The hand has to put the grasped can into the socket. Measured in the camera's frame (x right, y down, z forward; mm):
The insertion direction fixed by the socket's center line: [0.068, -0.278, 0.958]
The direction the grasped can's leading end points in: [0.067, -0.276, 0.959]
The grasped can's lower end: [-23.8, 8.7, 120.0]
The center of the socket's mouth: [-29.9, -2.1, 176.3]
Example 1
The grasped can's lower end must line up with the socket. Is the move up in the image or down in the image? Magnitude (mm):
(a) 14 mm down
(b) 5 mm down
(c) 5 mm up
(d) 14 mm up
b
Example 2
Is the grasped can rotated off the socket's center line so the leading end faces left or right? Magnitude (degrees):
0°
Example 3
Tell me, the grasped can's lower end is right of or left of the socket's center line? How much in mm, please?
Right, 10 mm
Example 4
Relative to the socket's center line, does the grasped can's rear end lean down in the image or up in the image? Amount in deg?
0°
